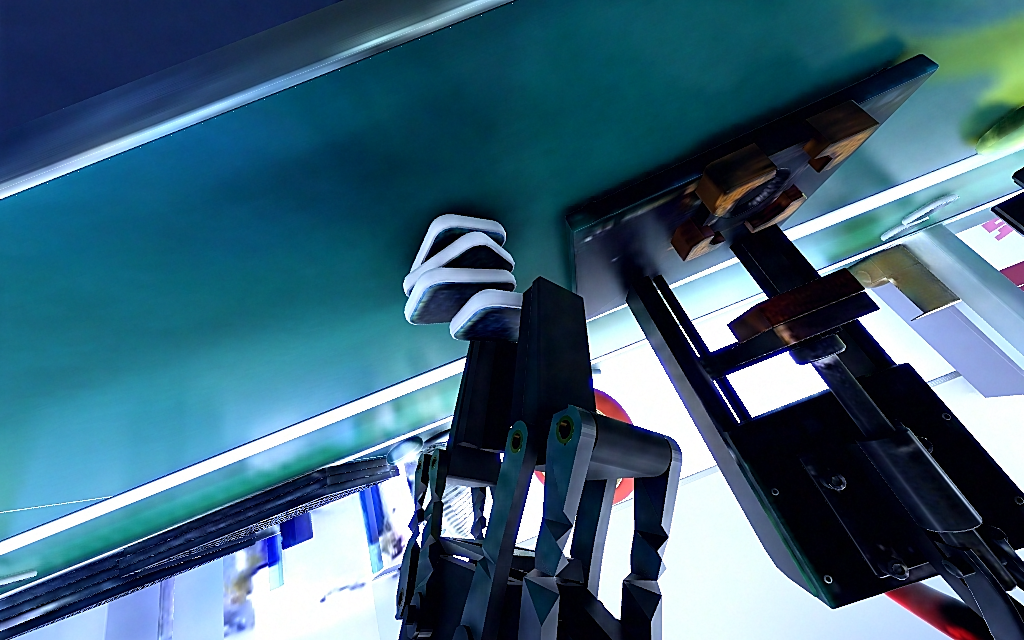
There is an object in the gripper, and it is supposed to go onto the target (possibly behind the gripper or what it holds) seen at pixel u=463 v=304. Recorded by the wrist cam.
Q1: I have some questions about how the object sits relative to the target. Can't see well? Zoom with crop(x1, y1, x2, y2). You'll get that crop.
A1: crop(280, 130, 600, 450)
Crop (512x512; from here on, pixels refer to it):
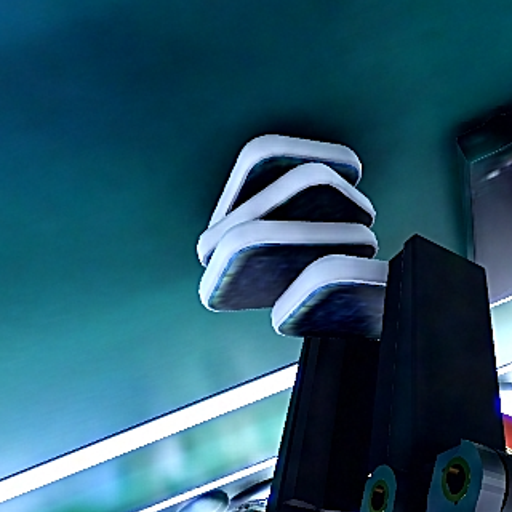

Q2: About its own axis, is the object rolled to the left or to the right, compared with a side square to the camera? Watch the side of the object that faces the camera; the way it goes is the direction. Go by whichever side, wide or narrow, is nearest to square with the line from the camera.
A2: right

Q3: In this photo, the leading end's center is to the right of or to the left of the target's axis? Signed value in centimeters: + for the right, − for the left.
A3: 1.83

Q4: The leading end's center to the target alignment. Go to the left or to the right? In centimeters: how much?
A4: left, 1.83 cm

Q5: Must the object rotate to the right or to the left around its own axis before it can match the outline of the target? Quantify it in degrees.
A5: left, 1°

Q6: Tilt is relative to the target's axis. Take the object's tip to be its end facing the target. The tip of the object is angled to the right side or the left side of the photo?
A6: It is angled to the right side.

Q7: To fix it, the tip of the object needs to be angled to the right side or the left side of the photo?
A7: It needs to be angled to the left side.

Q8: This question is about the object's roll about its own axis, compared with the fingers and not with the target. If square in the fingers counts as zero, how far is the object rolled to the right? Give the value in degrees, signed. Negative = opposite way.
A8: 0

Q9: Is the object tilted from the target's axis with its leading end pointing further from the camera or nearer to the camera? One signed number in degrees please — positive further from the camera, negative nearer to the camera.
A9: 1

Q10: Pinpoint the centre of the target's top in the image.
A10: (293, 279)

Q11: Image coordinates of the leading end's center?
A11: (362, 282)

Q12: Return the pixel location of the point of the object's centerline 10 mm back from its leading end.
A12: (368, 314)

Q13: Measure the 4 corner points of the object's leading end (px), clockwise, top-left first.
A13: (322, 246), (449, 265), (391, 309), (276, 300)

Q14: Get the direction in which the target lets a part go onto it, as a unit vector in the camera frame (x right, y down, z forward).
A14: [-0.34, -0.87, 0.36]

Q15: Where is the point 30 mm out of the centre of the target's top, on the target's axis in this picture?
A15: (325, 373)

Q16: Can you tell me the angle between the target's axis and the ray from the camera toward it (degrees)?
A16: 63°

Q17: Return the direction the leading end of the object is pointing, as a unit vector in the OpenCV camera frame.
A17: [-0.17, -0.90, 0.39]

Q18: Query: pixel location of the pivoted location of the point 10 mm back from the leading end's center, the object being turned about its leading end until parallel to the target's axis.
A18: (374, 313)

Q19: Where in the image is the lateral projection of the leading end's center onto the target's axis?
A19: (302, 304)

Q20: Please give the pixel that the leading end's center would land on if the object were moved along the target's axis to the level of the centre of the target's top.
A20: (352, 258)

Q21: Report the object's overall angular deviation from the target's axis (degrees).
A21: 10°
